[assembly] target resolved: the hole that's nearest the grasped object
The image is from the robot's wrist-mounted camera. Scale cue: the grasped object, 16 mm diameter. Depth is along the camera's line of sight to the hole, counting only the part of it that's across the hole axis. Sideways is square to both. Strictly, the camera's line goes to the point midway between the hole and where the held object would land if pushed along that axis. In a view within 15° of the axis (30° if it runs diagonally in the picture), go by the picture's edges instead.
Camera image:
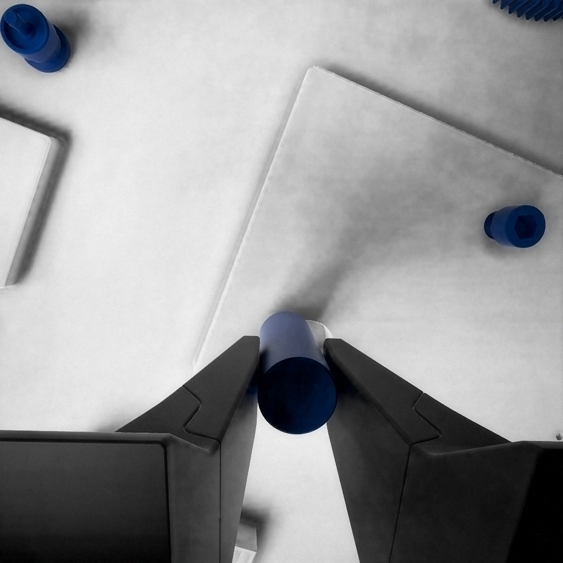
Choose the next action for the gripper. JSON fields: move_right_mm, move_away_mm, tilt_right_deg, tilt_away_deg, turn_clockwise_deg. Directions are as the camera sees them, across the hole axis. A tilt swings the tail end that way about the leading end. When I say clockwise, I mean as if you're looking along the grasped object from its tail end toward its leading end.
{"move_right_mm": 5.3, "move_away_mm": 7.6, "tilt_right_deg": 2, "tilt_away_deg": 2, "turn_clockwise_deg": 0}

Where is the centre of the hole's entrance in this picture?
(307, 345)

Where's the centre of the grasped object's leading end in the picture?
(285, 336)

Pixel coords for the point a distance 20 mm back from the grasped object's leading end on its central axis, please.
(289, 355)

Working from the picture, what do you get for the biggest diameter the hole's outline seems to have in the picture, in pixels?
52

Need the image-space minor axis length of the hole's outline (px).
50

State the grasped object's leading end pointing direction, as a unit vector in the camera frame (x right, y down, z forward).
[-0.04, -0.12, 0.99]

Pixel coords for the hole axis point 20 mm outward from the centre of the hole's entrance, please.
(317, 365)

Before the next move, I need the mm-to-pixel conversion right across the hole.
3.1

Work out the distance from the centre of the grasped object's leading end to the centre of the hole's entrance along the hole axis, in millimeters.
6.4

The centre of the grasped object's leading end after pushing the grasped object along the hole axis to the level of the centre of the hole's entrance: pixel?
(283, 331)
